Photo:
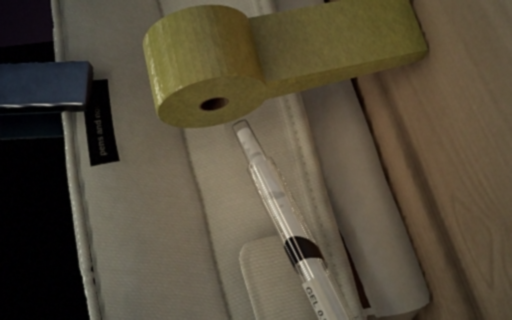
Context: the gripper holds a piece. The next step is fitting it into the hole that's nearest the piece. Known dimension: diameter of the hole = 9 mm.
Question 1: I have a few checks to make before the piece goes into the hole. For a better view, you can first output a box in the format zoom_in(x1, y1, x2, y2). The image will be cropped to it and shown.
zoom_in(190, 60, 330, 200)
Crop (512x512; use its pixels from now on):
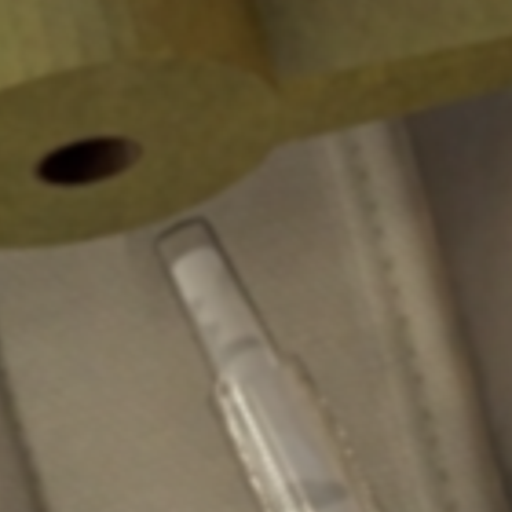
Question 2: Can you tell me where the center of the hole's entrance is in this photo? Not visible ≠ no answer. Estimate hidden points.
(87, 162)
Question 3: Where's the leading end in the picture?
(178, 230)
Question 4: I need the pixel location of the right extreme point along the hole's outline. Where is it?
(135, 150)
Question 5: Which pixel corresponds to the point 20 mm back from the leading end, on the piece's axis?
(272, 417)
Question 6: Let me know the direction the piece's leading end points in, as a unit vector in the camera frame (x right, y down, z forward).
[-0.43, -0.86, 0.26]
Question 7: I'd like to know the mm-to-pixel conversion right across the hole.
11.0
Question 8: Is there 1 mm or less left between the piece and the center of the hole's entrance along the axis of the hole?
No
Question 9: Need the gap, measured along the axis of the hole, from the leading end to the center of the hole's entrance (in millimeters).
6.0 mm
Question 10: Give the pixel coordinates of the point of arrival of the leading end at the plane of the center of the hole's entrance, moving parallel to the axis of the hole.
(164, 172)
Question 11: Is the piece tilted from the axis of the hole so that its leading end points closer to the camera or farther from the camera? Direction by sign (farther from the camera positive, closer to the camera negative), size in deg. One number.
-1.6
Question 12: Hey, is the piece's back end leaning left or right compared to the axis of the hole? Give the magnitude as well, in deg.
Right, 11.8°
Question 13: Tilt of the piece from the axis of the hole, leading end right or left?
Left
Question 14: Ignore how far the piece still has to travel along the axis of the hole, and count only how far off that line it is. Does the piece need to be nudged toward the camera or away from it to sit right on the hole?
Toward it
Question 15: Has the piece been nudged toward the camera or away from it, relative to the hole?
Away from it
